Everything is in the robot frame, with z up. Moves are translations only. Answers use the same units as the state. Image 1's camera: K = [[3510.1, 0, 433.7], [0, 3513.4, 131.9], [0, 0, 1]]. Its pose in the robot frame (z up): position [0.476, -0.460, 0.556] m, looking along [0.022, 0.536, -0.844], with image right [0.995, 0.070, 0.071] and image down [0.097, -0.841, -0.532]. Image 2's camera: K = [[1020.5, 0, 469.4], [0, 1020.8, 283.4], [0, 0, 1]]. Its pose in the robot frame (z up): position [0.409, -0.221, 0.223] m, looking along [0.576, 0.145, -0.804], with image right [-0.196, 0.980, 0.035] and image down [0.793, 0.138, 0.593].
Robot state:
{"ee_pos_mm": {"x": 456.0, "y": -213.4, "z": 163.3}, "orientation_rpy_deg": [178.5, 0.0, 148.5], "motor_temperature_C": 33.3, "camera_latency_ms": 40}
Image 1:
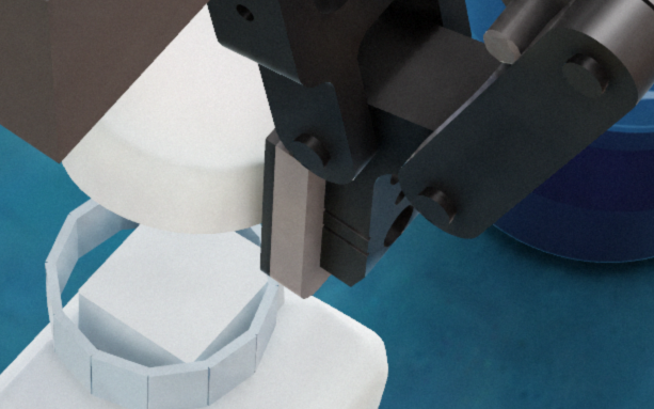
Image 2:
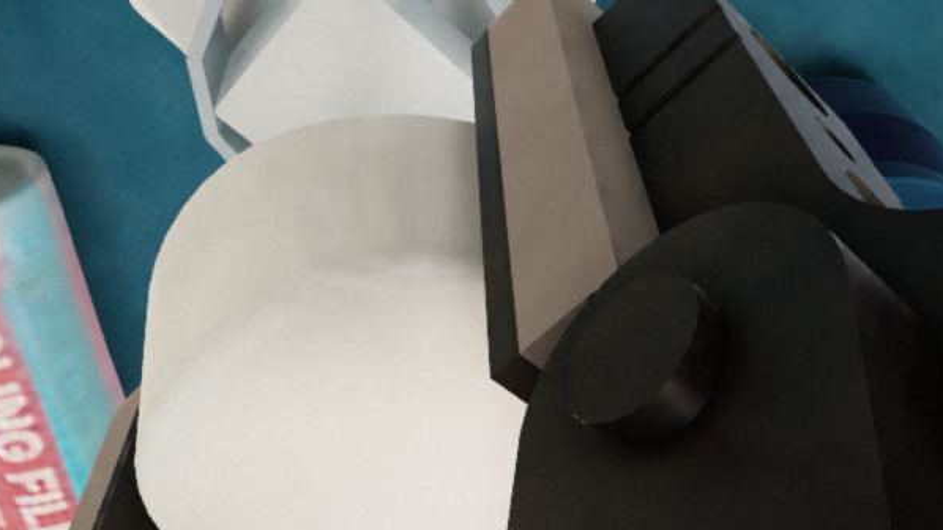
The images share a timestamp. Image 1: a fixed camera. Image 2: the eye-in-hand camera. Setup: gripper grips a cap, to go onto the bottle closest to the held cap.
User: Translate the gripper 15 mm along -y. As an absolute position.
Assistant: {"x": 456.0, "y": -228.4, "z": 163.3}
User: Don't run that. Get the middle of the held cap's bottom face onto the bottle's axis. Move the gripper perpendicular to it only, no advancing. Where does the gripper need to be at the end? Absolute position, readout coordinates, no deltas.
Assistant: {"x": 453.0, "y": -218.2, "z": 163.3}
